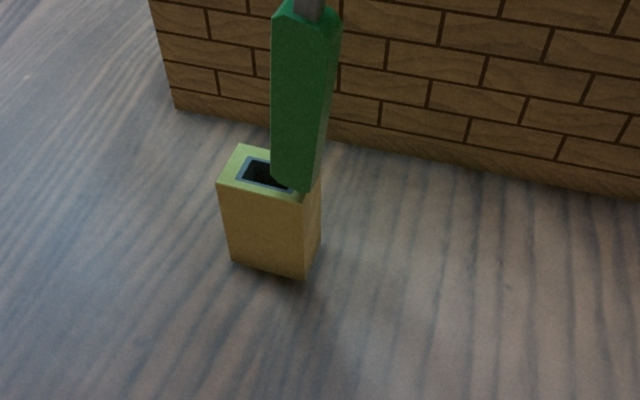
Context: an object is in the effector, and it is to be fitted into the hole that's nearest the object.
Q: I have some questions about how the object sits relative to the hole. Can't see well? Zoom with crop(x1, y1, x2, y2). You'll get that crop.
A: crop(100, 0, 380, 280)
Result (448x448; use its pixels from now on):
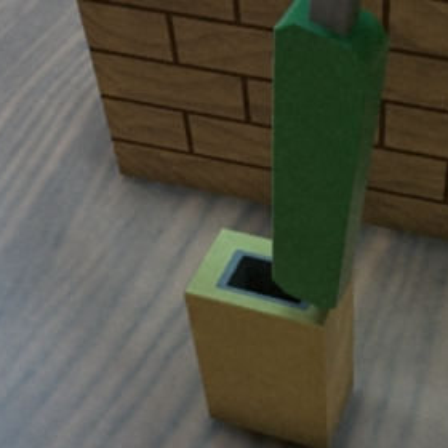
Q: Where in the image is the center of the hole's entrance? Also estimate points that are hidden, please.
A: (270, 278)
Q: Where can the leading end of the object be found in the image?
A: (310, 287)
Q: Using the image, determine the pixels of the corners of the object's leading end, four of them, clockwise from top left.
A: (292, 261), (344, 286), (328, 313), (276, 288)
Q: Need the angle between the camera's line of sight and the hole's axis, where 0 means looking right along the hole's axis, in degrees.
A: 42
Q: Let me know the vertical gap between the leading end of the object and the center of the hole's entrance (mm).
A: 5.5
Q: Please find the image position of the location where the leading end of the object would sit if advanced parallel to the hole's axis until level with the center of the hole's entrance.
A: (311, 308)
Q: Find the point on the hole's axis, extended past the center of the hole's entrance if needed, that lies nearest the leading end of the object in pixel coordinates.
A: (268, 257)
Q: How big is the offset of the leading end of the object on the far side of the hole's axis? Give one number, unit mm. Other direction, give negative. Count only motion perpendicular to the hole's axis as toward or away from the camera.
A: -7.6
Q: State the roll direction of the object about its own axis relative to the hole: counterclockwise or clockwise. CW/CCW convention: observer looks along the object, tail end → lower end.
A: Clockwise
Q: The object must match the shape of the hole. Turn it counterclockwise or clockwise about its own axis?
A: Counterclockwise
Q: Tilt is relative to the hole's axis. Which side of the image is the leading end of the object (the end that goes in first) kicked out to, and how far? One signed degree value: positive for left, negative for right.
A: 3°
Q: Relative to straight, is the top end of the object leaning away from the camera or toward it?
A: It leans 13 degrees toward the camera.
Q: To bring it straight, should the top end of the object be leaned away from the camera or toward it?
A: Lean it 13 degrees away from the camera.
